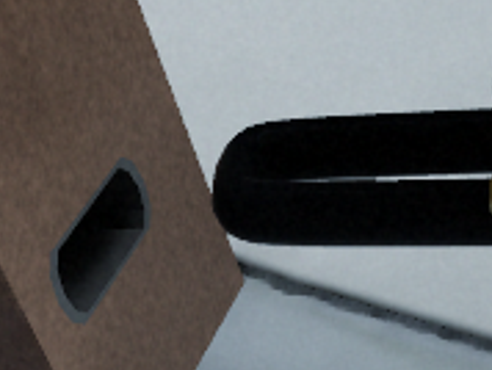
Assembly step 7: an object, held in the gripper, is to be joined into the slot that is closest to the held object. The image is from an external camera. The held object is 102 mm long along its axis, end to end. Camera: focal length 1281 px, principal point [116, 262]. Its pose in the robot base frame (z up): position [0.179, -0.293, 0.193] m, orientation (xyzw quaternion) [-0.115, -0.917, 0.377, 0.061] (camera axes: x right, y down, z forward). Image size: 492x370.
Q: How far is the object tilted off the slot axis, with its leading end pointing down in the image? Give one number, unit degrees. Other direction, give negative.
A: 0
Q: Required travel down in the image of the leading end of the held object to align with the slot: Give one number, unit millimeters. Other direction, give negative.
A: 6.9
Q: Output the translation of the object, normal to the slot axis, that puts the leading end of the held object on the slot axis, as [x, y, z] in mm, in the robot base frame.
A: [0.3, 4.2, -5.6]
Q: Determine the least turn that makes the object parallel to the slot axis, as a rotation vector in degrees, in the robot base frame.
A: [2, 11, -12]
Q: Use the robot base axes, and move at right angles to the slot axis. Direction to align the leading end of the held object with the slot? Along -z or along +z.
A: -z
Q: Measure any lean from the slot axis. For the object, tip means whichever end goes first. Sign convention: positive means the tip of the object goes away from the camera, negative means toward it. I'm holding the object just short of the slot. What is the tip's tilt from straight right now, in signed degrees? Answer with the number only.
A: -16
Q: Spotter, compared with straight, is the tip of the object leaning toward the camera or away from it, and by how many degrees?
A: Toward the camera, 16°
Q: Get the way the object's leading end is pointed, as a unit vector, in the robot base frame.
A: [0.87, -0.44, -0.24]
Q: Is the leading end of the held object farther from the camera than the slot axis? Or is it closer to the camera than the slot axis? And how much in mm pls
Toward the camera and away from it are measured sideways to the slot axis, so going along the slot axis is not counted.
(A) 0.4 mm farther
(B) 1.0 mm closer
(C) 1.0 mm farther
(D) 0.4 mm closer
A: B
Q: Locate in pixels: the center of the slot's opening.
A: [103, 239]
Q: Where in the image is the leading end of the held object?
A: [214, 183]
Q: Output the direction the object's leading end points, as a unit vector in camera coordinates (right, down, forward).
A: [-0.96, 0.01, 0.29]
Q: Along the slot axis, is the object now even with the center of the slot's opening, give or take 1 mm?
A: no
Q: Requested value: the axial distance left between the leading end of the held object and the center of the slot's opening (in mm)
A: 17.5
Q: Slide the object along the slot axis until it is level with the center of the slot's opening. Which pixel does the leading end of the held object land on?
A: [98, 187]
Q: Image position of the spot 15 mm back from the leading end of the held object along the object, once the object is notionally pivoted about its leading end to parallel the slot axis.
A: [324, 180]
